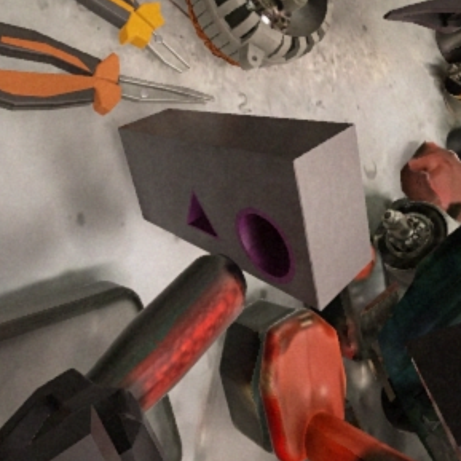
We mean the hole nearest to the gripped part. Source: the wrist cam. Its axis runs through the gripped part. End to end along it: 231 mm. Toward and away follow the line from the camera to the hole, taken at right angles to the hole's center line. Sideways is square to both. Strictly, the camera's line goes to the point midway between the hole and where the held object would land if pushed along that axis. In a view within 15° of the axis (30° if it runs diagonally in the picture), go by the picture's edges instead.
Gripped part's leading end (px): [229, 271]
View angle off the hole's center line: 57 degrees
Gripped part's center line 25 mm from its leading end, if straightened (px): [187, 302]
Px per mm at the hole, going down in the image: 2.2
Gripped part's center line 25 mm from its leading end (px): [194, 311]
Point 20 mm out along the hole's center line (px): [234, 267]
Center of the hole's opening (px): [263, 245]
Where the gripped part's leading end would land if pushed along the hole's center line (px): [261, 248]
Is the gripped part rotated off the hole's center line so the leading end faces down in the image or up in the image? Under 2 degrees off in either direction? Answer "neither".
Up
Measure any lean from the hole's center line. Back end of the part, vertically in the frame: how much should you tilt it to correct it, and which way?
10°, up
